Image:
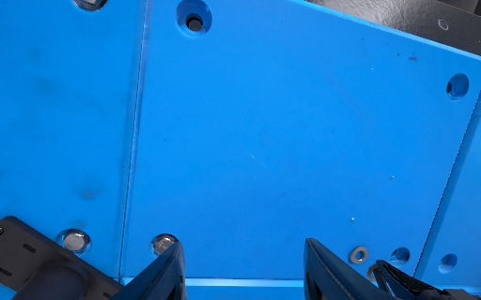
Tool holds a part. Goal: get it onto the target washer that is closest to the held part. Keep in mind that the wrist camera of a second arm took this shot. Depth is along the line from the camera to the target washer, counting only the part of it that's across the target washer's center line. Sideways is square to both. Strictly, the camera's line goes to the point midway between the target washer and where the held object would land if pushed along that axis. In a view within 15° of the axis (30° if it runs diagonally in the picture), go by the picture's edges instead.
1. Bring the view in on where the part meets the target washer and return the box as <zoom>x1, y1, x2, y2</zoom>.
<zoom>320, 200, 420, 300</zoom>
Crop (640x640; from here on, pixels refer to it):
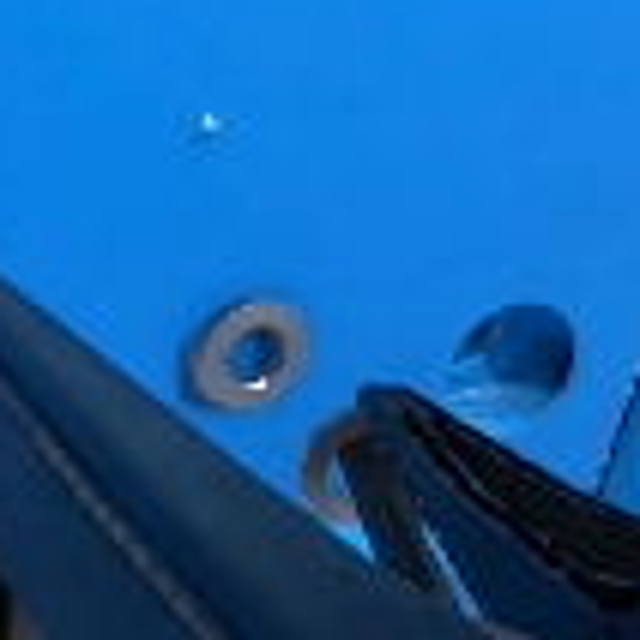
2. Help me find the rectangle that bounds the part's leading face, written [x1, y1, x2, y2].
[295, 401, 416, 517]
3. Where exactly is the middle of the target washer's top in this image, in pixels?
(256, 356)
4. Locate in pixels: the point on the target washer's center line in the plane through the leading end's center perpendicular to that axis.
(358, 452)
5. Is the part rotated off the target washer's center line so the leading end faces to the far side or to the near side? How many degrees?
4.5 deg to the far side
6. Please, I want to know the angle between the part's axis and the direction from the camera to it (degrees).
50.3
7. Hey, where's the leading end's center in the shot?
(356, 460)
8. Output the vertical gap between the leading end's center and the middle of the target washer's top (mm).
33.9
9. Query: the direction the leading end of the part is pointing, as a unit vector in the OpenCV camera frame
[-0.12, -0.17, 0.98]
